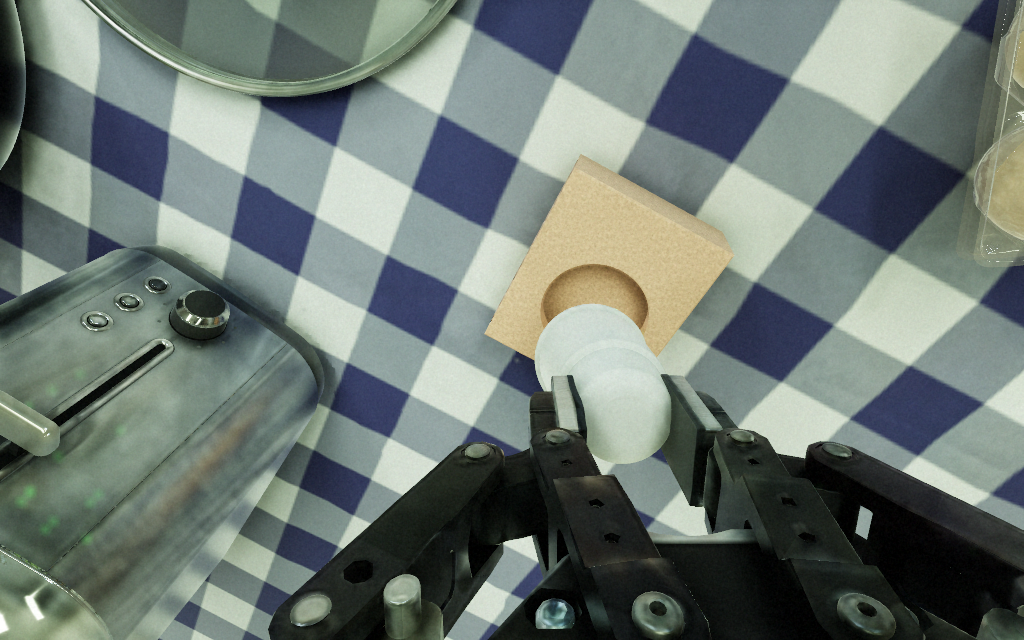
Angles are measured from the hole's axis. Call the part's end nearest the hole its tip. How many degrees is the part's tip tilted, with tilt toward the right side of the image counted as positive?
-9°
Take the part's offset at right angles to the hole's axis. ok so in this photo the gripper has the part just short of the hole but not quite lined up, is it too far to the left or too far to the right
too far to the right
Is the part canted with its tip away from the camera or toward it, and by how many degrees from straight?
Tip away from the camera, 17°
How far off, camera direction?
2.0 mm too far from the camera.
